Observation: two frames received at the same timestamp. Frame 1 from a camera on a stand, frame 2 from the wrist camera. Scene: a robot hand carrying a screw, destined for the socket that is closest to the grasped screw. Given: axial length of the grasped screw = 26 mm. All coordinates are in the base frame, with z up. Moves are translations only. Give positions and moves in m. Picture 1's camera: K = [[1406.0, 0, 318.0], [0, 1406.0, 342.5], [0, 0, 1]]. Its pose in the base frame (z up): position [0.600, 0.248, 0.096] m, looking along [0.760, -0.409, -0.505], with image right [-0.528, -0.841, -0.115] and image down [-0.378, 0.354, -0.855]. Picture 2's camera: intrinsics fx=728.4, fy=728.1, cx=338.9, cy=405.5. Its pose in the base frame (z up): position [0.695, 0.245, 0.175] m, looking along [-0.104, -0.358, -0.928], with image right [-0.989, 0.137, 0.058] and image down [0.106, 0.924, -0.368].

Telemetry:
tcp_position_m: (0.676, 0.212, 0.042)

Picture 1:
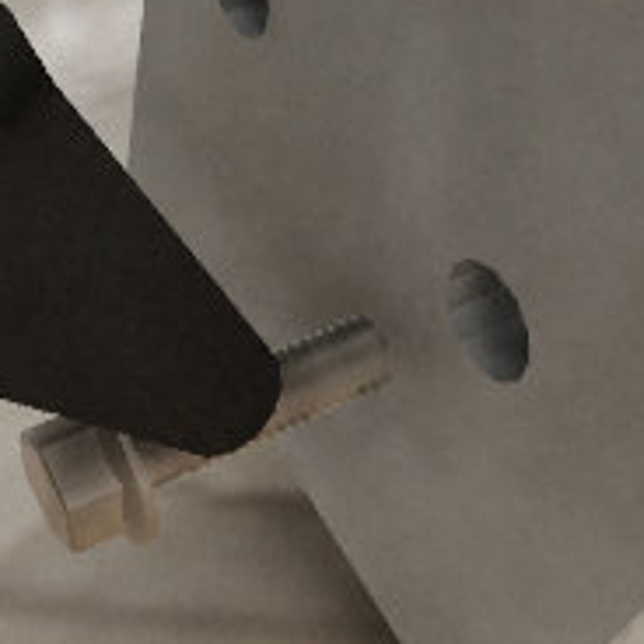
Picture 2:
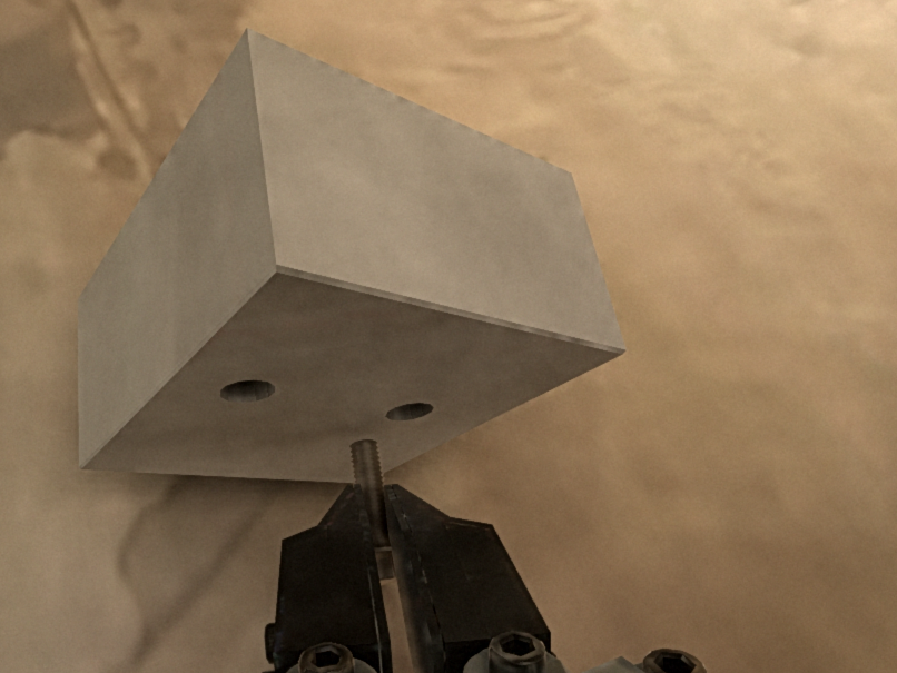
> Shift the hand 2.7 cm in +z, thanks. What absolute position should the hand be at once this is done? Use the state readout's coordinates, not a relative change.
(0.676, 0.212, 0.069)

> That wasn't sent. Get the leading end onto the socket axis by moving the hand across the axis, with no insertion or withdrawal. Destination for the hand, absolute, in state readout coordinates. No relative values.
(0.667, 0.212, 0.047)
